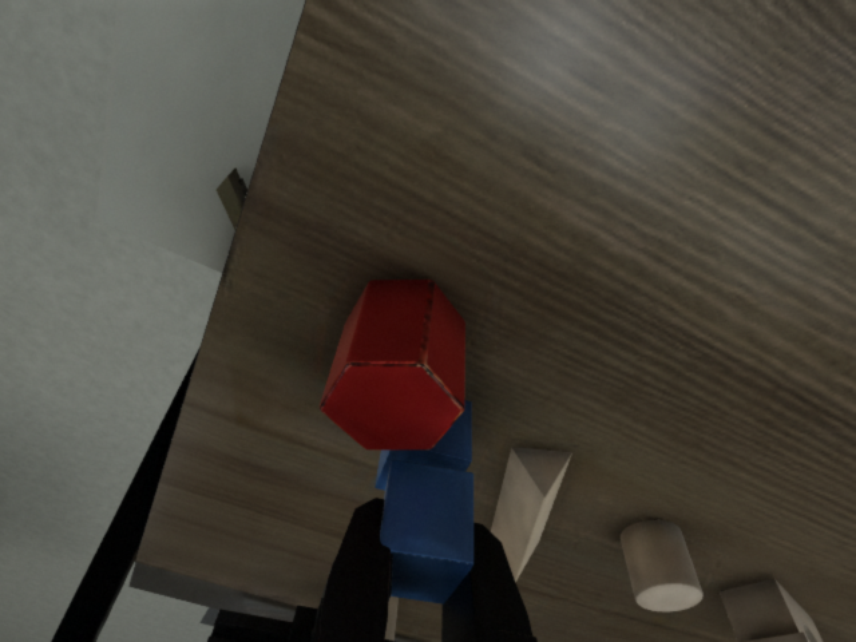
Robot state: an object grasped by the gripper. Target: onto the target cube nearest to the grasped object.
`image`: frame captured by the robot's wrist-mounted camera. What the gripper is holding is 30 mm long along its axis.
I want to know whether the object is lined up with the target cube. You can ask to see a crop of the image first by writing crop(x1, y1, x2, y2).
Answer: crop(340, 370, 600, 630)
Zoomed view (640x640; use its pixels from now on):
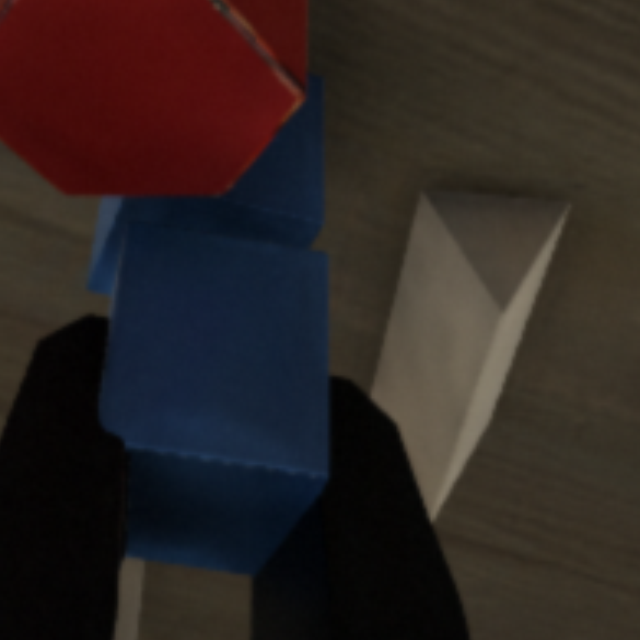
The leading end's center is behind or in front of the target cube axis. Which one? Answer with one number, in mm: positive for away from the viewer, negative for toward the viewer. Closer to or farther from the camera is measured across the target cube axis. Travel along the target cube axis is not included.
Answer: -9.0
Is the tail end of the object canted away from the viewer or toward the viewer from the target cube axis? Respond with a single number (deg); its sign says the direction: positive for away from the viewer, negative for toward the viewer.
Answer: 0
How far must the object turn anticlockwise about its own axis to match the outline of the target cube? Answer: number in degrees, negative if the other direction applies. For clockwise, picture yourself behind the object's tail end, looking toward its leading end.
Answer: -7
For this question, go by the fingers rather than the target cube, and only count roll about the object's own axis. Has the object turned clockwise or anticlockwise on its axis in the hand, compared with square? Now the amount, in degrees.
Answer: anticlockwise, 7°
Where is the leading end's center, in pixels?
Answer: [211, 293]
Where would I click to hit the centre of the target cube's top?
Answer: [200, 258]
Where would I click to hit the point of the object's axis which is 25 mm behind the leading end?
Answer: [196, 475]
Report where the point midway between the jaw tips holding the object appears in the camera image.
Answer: [192, 411]
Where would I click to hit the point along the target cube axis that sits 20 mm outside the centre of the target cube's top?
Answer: [189, 385]
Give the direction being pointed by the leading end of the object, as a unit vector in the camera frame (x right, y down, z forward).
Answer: [0.07, -0.62, 0.78]
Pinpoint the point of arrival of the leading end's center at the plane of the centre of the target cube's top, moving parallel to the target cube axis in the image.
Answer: [217, 223]
